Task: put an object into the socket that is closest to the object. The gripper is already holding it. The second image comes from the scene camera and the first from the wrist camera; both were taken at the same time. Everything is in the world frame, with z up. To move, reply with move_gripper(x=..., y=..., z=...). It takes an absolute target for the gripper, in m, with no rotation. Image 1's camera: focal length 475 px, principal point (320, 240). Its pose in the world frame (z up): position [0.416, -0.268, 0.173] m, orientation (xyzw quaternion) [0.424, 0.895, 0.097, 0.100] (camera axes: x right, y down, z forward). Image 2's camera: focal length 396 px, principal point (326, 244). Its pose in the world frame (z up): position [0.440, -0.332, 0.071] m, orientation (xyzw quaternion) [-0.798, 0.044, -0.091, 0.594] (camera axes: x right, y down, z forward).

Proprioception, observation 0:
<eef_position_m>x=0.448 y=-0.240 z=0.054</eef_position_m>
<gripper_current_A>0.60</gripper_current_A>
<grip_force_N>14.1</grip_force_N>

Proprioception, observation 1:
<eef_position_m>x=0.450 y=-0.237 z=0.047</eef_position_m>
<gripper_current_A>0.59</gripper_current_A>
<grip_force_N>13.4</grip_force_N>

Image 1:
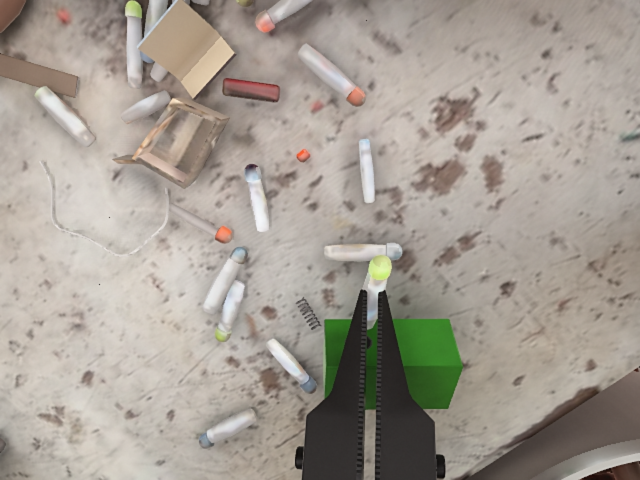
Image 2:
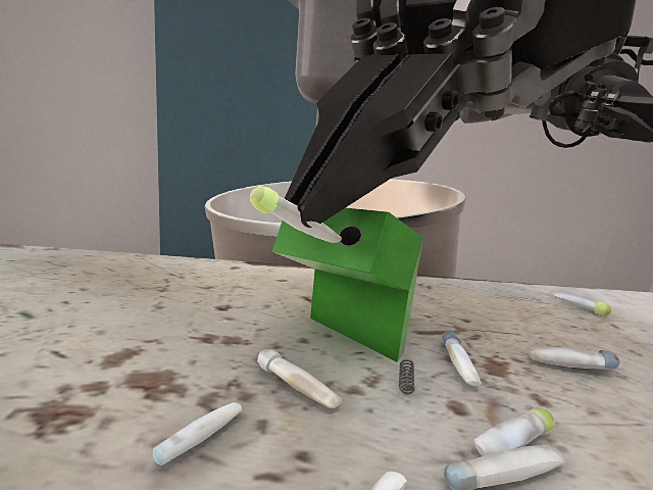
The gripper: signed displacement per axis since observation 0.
x=0.002 y=0.003 z=-0.007
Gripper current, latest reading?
0.59 A
